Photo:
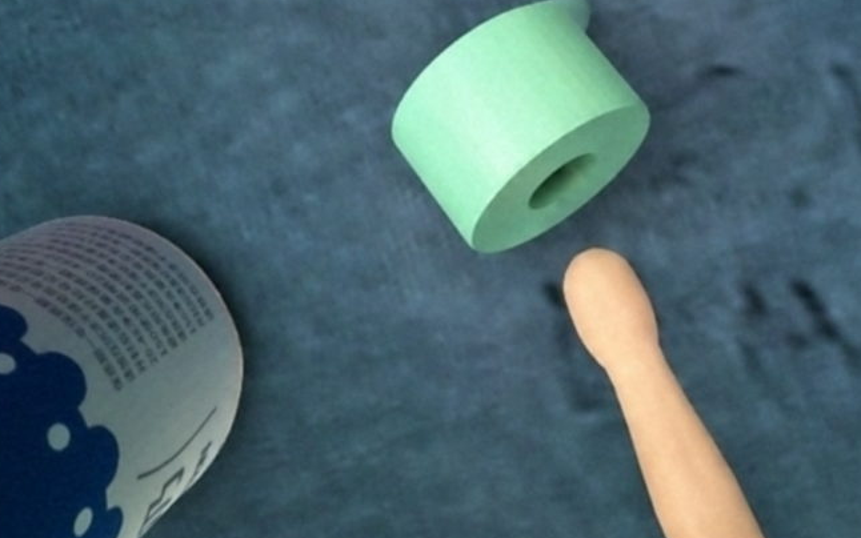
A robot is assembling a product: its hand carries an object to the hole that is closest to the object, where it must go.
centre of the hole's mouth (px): (563, 181)
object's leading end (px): (584, 252)
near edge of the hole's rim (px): (555, 170)
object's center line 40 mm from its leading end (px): (686, 475)
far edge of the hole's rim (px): (570, 191)
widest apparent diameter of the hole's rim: 85 px
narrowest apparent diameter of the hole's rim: 26 px
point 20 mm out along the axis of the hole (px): (636, 275)
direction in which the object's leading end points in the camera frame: [-0.41, -0.89, 0.20]

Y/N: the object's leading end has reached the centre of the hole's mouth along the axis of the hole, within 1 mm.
no
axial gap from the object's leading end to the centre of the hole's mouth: 1.0 cm

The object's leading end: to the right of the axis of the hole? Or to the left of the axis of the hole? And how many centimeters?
left, 0.4 cm

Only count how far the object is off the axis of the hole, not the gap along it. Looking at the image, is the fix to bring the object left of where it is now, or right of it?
The fix is to bring it right.

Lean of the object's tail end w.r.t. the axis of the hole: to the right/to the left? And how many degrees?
left, 13 degrees

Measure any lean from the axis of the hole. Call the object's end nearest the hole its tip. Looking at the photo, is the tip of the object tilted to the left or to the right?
To the right.

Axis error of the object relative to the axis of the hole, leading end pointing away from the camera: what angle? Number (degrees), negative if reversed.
-9

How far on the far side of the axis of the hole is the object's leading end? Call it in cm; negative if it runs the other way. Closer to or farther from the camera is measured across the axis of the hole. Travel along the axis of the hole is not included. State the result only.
+0.9

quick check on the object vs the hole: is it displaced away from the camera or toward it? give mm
away from the camera, 9 mm
